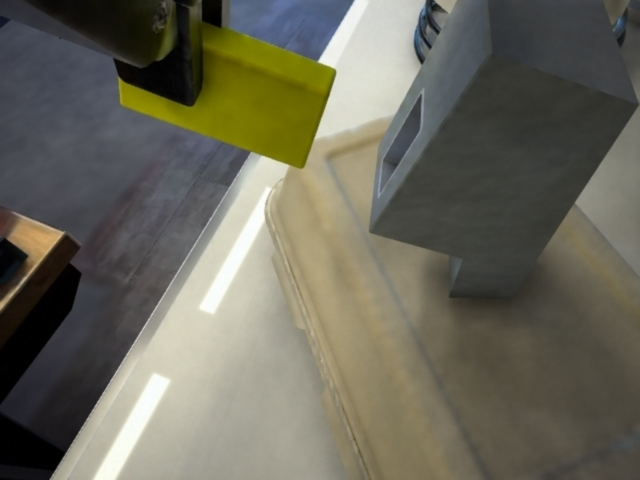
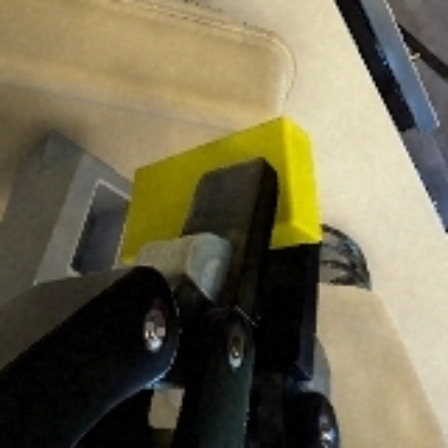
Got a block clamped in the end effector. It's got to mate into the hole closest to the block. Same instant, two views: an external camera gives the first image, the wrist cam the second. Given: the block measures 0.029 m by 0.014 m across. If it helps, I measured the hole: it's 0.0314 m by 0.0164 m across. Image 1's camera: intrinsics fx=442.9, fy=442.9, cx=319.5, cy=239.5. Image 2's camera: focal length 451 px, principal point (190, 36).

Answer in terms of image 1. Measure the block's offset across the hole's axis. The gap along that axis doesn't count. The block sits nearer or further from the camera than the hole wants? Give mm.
Nearer, 4 mm.

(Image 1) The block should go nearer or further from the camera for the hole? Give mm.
Further, 4 mm.

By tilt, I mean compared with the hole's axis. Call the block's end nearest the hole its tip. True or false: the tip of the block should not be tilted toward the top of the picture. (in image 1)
False

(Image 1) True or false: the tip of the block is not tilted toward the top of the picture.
True

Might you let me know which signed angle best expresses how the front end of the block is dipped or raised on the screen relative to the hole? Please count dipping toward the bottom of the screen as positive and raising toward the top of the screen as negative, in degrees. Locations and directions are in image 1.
+2.8°

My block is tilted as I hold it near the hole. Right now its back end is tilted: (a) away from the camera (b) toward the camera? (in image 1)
a

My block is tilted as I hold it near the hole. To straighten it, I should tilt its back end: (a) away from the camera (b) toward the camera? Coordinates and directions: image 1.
b
